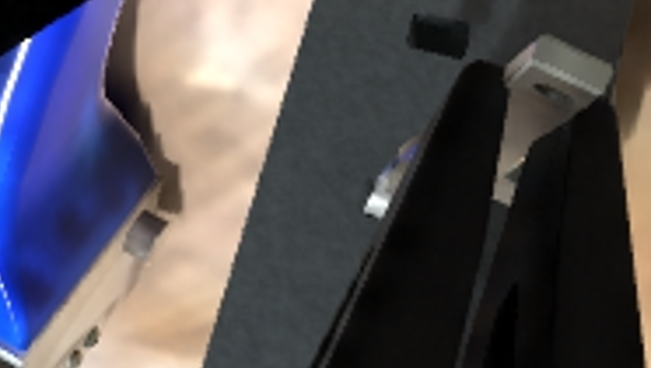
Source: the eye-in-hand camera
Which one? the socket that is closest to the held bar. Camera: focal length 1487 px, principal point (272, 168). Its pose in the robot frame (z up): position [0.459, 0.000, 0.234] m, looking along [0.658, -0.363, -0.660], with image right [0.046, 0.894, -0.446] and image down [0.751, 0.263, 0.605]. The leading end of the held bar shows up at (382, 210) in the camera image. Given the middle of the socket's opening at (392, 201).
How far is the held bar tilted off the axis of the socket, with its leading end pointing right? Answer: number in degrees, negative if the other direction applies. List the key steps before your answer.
Leading end at (382, 210)
50 mm back along its center line: (425, 174)
If it were straight, that would be at (380, 113)
The difference has a component of 43.7 px right
At about 8.55 px/mm, that's 43.7 / 8.55 = 5.1 mm
Its tail end leans asin(5.1 / 50) = 6° that way, so its leading end points left
=> -6
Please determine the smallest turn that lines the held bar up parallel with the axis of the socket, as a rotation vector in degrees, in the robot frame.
[3, -6, 8]
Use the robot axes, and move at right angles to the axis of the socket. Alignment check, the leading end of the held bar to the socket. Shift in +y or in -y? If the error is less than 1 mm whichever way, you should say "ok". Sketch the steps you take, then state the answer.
Move right ≈ 1.7 mm, along [-0.02, 0.91, -0.41]
Move down in the image ≈ -4.3 mm, along [0.56, 0.35, 0.75]
y: 1.7 × 0.91 + -4.3 × 0.35 = 0.0 mm
=> ok
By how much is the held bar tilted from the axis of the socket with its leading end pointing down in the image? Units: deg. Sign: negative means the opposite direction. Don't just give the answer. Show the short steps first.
Leading end at (382, 210)
50 mm back along its center line: (425, 174)
If it were straight, that would be at (380, 113)
The difference has a component of 60.1 px down in the image
At about 8.21 px/mm, that's 60.1 / 8.21 = 7.3 mm
Its tail end leans asin(7.3 / 50) = 8° that way, so its leading end points up in the image
=> -8
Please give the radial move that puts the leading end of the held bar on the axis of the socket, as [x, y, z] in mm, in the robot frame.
[-2.4, 0.1, -3.9]
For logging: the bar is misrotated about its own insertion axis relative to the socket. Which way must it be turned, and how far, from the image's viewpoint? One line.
counterclockwise 9 degrees
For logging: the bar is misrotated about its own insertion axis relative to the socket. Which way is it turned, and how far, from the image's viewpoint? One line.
clockwise 9 degrees
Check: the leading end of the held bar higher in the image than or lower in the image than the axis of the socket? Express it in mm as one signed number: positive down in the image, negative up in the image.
4.3
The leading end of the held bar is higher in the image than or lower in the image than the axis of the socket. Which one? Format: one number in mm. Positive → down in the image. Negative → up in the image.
4.3
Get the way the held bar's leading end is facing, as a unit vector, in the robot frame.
[0.74, -0.36, -0.57]
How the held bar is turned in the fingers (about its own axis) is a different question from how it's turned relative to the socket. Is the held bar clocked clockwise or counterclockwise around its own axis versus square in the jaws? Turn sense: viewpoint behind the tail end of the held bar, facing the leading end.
Clockwise
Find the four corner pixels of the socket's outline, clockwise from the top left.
(367, 174), (428, 190), (417, 229), (356, 212)
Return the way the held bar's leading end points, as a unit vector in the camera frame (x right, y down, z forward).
[-0.03, 0.11, 0.99]
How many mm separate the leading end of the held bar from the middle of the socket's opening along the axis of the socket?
Hard to tell from nearly end-on: about 0 to 21 mm. A side view would settle it.
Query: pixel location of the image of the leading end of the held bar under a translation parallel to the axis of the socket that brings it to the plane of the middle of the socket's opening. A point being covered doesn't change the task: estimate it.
(382, 227)
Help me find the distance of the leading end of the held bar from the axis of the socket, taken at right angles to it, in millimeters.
4.6 mm
